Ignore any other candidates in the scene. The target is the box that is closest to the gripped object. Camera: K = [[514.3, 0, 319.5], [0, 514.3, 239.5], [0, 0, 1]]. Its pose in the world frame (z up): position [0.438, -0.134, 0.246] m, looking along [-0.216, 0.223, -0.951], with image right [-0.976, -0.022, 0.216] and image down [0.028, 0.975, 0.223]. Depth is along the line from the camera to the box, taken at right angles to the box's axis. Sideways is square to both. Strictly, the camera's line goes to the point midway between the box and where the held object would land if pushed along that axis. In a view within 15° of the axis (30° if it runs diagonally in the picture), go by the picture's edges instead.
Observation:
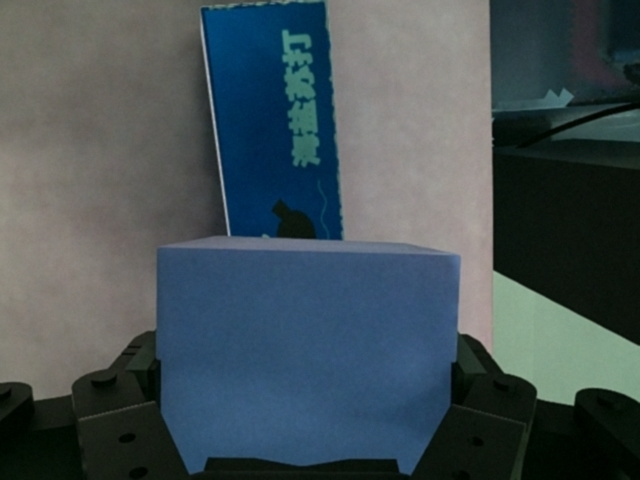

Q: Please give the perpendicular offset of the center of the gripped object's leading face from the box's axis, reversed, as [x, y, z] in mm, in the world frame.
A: [1.8, -12.6, 0.0]
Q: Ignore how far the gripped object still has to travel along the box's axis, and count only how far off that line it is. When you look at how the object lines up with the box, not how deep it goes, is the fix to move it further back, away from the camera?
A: No
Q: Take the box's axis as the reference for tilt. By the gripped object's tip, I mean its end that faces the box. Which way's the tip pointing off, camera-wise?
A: Away from the camera.
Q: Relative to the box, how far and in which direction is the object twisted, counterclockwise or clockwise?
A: It's twisted 8° clockwise.
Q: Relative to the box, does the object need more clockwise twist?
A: No.
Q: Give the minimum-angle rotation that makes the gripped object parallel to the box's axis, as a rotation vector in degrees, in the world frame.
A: [-11, -12, 0]
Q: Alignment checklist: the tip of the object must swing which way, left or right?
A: left
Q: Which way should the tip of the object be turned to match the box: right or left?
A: Left
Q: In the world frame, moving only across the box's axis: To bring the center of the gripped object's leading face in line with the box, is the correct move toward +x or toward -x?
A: +x
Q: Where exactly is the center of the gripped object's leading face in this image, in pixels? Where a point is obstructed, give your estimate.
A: [308, 335]
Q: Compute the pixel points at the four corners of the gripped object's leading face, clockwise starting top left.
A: [216, 235], [407, 243], [398, 433], [209, 426]
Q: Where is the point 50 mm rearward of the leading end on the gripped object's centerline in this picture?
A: [305, 376]
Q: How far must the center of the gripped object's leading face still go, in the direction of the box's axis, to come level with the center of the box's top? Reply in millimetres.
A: 20.0 mm
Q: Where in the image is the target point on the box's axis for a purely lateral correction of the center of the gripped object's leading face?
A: [303, 303]
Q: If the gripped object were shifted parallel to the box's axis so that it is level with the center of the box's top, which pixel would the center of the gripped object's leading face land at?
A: [298, 315]
